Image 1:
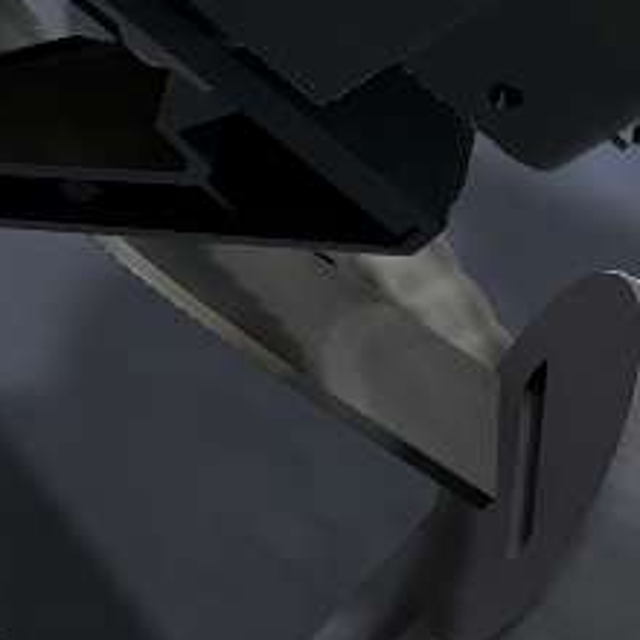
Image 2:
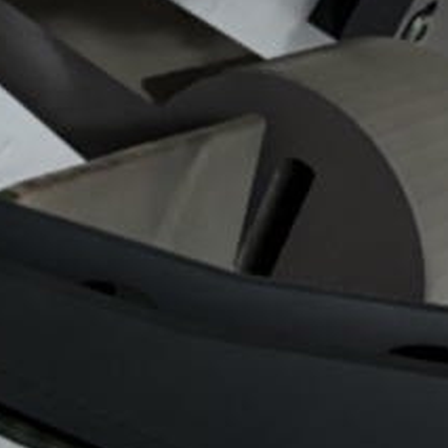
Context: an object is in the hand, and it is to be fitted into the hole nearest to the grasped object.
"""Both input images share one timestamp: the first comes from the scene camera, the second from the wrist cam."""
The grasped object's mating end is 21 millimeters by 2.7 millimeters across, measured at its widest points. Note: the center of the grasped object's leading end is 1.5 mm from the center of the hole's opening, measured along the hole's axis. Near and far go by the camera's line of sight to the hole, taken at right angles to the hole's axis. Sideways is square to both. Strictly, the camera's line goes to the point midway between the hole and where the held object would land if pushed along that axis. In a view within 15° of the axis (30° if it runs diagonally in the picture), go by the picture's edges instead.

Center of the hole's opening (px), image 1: [527, 458]
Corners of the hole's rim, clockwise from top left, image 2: [285, 149], [317, 172], [239, 344], [210, 319]
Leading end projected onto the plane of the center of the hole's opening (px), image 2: [248, 202]
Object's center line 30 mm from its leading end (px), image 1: [225, 290]
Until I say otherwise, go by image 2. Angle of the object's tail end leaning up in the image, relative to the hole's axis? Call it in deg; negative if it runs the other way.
-1.2
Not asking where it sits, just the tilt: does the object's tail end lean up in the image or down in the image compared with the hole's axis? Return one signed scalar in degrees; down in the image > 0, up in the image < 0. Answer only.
1.2
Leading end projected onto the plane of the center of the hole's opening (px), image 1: [509, 451]
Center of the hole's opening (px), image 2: [262, 248]
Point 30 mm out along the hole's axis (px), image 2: [79, 323]
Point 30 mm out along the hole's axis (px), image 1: [243, 324]
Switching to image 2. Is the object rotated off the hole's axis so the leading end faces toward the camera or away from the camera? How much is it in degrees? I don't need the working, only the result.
Away, 3.9°
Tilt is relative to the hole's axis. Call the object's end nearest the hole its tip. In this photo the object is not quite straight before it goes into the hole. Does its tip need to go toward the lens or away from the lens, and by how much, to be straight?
Toward the lens, 3.9°
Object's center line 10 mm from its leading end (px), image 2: [189, 226]
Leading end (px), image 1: [496, 444]
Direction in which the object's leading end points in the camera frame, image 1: [0.80, 0.47, 0.38]
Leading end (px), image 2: [240, 205]
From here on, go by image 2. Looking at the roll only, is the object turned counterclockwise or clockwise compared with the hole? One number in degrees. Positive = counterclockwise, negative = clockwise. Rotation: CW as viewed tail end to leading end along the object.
13.0
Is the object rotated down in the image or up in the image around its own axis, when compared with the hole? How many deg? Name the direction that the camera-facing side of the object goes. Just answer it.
Up, 13.0°
